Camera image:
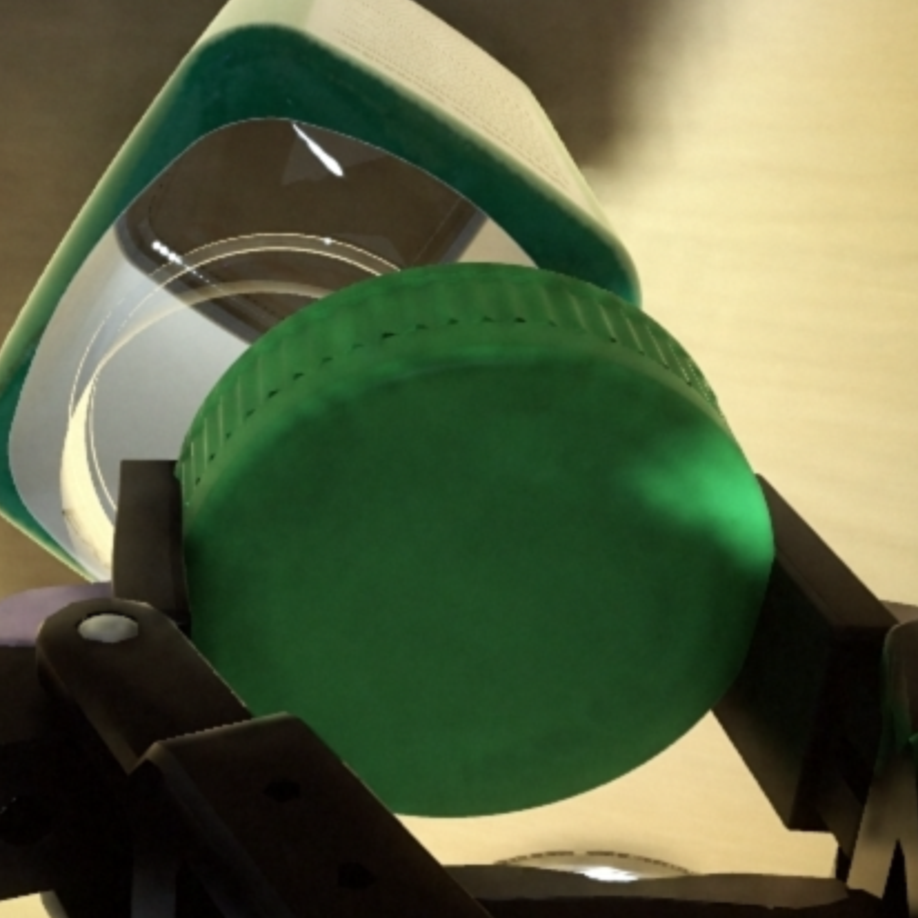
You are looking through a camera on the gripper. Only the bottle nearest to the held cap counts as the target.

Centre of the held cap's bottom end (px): [444, 512]
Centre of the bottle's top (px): [274, 443]
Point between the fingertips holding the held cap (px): [424, 528]
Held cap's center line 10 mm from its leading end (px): [459, 567]
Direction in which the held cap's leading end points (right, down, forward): [0.04, -0.53, 0.85]
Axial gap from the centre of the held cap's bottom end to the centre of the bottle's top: 34 mm
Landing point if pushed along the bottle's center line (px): [433, 402]
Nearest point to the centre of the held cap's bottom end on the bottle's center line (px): [254, 557]
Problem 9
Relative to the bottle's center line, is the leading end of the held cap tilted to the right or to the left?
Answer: Left
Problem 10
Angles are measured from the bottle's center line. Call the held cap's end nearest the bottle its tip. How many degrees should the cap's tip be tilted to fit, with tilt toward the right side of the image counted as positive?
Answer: 7°
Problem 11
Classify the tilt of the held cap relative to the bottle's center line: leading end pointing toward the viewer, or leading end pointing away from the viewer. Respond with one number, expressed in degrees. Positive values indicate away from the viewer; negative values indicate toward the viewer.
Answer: -10
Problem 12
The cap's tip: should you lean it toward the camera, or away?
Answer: away
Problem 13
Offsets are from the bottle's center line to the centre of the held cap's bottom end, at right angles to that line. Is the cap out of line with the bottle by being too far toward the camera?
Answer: Yes
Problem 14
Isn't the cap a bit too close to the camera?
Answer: Yes
